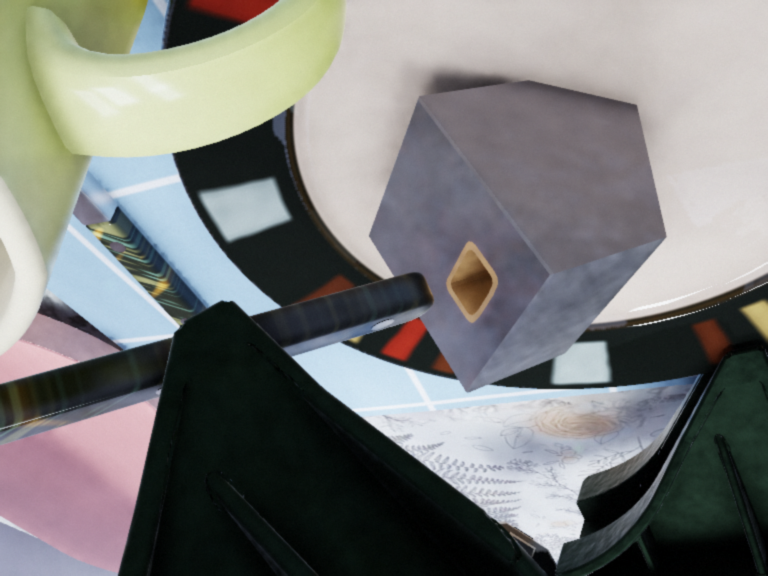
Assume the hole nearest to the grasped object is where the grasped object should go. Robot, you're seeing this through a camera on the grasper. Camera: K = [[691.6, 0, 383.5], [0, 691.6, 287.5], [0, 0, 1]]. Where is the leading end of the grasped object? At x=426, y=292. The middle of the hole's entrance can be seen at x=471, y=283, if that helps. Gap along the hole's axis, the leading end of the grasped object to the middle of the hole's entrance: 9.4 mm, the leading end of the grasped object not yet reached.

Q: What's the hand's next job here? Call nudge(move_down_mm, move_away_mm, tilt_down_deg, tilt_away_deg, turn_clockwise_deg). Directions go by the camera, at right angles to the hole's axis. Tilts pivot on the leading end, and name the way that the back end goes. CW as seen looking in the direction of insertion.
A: nudge(1.1, -4.5, 1, -3, -13)
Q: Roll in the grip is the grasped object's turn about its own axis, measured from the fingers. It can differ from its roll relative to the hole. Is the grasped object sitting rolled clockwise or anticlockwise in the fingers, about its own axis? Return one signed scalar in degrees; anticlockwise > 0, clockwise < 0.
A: -12.8
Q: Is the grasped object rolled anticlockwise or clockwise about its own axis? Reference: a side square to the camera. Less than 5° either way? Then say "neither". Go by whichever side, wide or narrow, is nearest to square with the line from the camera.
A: Anticlockwise
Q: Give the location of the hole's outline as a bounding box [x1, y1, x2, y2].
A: [449, 246, 495, 319]
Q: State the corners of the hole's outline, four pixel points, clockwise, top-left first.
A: x=470, y=246, x=495, y=282, x=472, y=319, x=449, y=284
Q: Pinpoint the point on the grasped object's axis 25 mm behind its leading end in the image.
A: x=325, y=321
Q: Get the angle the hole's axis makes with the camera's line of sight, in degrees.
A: 55.0
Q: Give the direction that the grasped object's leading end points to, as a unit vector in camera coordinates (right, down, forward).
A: [0.88, -0.24, 0.41]
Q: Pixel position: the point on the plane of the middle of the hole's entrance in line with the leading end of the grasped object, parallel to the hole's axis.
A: x=459, y=282
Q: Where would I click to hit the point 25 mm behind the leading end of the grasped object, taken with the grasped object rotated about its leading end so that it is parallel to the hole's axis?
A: x=328, y=322
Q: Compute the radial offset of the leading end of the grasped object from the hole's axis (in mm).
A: 5
